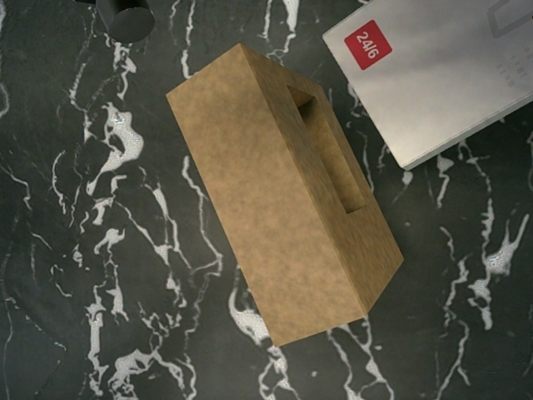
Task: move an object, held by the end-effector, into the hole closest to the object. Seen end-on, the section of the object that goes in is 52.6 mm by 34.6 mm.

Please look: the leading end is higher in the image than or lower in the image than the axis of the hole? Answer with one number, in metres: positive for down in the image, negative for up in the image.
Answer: -0.0070
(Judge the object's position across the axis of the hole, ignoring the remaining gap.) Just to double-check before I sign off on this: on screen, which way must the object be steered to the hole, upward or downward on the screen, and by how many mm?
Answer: Downward, 7.0 mm
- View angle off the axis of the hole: 76°
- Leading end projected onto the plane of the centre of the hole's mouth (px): x=316, y=136
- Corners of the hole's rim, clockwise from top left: x=285, y=84, x=315, y=97, x=367, y=205, x=346, y=214
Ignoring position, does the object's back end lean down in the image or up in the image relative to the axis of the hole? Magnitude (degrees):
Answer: 4° up
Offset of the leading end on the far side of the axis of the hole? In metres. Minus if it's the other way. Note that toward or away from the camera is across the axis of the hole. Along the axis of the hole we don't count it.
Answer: -0.0082
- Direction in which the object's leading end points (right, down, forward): [-0.81, 0.49, 0.32]
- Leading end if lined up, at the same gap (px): x=378, y=123
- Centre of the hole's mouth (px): x=329, y=149
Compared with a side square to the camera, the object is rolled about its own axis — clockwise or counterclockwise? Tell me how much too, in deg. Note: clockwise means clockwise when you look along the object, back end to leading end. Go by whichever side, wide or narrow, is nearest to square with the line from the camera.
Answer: 12° clockwise
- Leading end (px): x=367, y=108
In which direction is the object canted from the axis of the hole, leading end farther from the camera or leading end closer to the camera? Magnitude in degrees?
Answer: 5° closer
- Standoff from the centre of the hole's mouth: 0.0214 m
